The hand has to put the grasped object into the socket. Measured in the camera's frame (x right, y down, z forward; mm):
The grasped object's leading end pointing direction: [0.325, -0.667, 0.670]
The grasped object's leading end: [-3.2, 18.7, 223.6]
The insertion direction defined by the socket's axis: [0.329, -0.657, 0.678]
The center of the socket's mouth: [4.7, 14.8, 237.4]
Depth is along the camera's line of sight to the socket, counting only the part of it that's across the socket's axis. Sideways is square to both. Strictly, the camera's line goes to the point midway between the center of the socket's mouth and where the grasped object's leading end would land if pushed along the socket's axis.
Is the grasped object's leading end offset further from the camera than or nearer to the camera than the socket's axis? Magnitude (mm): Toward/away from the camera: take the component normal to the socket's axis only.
5.6 mm nearer

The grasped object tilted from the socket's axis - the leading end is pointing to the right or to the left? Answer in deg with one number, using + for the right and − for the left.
0

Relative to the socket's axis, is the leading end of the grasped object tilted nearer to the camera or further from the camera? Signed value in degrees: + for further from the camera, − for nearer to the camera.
-1

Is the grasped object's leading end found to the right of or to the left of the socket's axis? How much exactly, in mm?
5.0 mm left
